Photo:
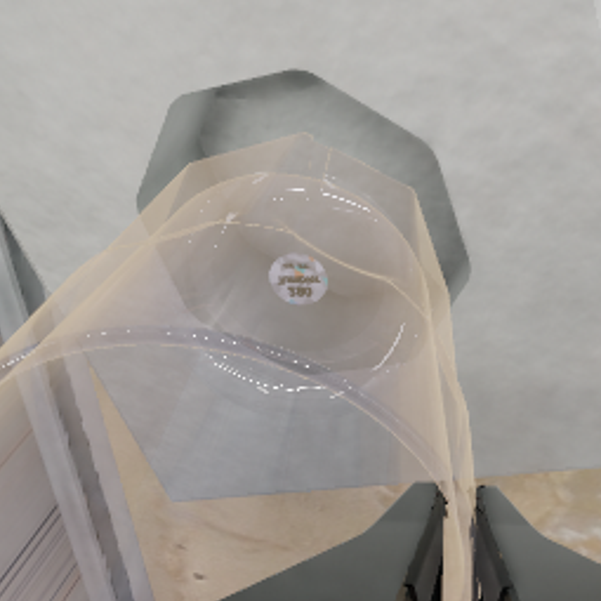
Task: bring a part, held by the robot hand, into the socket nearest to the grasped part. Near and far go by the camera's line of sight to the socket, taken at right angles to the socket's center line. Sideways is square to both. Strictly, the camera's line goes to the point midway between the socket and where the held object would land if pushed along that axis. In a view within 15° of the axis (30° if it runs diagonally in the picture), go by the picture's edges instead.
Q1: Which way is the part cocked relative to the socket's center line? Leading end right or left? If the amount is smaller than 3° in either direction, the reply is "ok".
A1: Left
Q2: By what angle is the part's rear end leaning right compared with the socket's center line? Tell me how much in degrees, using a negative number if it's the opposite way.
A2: 7
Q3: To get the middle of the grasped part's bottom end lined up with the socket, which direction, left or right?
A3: Left
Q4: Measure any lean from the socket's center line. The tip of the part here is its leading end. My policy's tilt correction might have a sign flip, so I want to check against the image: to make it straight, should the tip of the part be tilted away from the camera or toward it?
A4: The tip should be tilted toward the camera.
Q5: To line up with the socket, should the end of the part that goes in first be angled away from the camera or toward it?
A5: toward
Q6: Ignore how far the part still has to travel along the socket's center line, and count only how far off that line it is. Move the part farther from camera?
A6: No
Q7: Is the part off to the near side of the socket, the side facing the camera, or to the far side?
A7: far
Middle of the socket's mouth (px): (301, 238)
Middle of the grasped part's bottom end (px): (300, 272)
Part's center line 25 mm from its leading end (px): (280, 333)
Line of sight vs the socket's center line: 36°
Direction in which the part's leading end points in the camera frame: [0.04, -0.59, 0.80]
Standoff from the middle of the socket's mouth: 8.2 mm
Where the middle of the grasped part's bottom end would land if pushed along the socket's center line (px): (312, 253)
